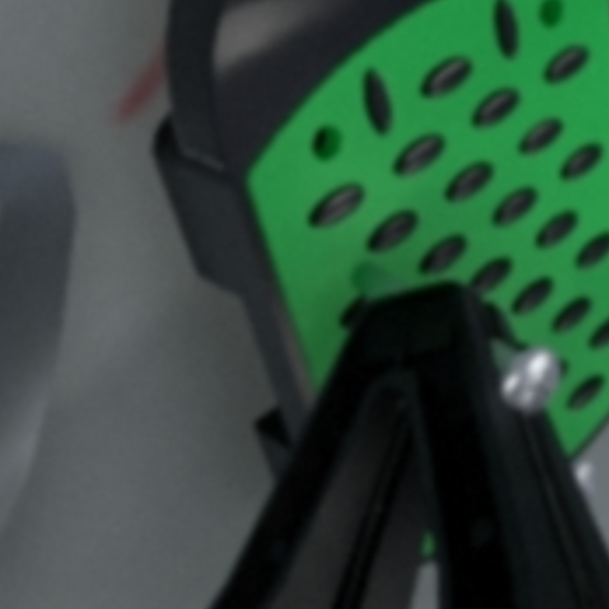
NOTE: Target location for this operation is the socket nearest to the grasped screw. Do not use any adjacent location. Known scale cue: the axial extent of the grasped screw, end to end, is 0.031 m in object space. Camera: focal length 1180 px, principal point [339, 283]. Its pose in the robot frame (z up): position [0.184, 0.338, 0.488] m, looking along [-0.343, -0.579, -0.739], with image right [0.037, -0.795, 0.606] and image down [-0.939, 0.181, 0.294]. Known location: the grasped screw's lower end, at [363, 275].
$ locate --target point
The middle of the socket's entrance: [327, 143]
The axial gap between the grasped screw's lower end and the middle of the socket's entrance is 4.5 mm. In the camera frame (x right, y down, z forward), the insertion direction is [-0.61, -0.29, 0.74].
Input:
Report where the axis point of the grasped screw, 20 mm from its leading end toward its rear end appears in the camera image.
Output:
[469, 343]
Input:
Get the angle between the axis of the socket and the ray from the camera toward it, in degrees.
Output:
39
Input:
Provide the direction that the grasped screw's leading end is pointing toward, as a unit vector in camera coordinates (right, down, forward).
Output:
[-0.55, -0.37, 0.74]
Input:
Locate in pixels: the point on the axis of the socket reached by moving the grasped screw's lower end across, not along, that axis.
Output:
[350, 151]
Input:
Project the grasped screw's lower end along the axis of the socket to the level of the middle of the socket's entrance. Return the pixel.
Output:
[341, 264]
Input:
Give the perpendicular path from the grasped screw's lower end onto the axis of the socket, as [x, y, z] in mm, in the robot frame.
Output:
[15.5, 2.8, 0.0]
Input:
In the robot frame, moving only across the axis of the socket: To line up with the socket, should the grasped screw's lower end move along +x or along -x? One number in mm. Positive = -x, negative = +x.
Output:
-15.5
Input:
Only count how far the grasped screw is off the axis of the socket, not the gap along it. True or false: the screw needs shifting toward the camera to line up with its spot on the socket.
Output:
True
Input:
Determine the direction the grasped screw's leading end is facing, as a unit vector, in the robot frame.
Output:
[0.08, -0.06, -1.00]
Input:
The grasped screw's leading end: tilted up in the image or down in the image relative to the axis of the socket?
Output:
Up
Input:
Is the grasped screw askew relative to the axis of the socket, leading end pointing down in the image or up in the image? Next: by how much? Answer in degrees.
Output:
5° up
